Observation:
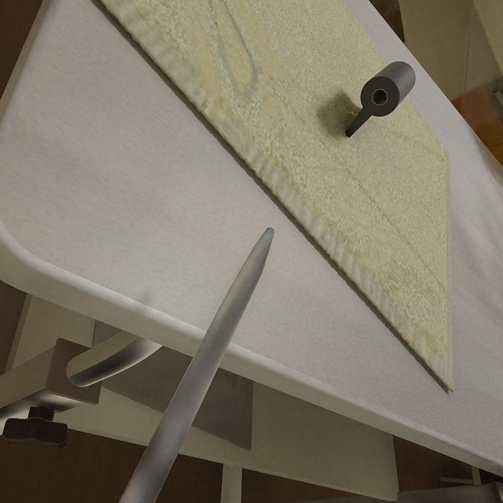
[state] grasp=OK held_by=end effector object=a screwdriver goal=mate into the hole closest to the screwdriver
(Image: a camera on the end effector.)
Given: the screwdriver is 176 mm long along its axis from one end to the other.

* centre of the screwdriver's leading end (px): [270, 230]
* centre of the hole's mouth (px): [379, 97]
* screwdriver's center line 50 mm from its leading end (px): [204, 360]
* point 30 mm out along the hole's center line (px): [365, 110]
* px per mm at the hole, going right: 1.8
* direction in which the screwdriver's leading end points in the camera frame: [0.35, -0.67, 0.66]
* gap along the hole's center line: 165 mm
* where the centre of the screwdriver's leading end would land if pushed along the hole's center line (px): [389, 103]
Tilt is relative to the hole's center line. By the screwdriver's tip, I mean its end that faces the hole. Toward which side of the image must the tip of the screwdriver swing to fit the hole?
Right
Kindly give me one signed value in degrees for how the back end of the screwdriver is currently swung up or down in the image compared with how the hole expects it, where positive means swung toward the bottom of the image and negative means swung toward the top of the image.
+12°
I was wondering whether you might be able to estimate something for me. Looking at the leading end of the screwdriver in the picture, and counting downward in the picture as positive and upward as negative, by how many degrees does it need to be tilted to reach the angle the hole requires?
+12°
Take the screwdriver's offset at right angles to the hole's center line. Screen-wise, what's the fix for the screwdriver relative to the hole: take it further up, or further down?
Take it further up on the screen.
